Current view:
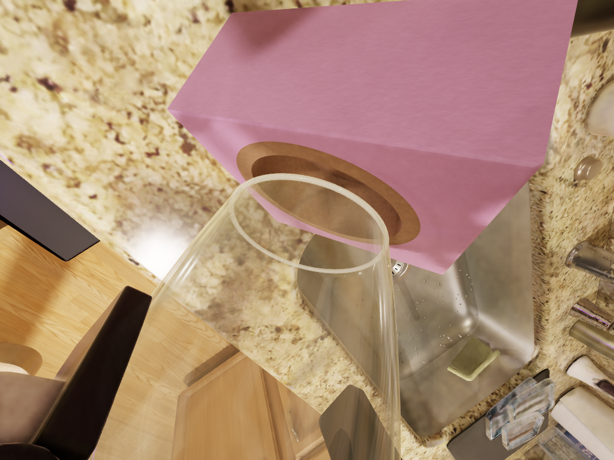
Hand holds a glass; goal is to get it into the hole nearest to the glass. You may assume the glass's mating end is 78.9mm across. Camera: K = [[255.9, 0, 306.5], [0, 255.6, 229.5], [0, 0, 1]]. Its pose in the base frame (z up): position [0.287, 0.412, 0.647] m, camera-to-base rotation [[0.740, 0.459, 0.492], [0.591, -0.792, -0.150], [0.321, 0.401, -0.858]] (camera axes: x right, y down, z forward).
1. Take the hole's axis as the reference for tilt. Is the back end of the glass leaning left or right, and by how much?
Right, 6°
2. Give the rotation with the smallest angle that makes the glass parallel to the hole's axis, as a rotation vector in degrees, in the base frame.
[19, 2, 4]
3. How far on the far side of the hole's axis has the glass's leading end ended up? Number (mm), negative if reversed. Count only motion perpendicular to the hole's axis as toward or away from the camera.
-16.8
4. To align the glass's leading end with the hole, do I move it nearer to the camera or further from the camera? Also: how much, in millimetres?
16.8 mm further
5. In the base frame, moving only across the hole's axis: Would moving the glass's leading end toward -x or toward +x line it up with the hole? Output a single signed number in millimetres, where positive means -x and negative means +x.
-10.3
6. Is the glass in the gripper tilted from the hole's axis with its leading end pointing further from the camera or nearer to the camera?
Further
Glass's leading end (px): (306, 232)
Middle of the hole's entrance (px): (322, 205)
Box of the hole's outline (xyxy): [251, 155, 401, 239]
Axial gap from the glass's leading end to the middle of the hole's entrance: 20.8 mm
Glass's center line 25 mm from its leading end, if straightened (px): (282, 286)
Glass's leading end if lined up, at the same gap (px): (306, 241)
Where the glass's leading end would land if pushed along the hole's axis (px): (324, 191)
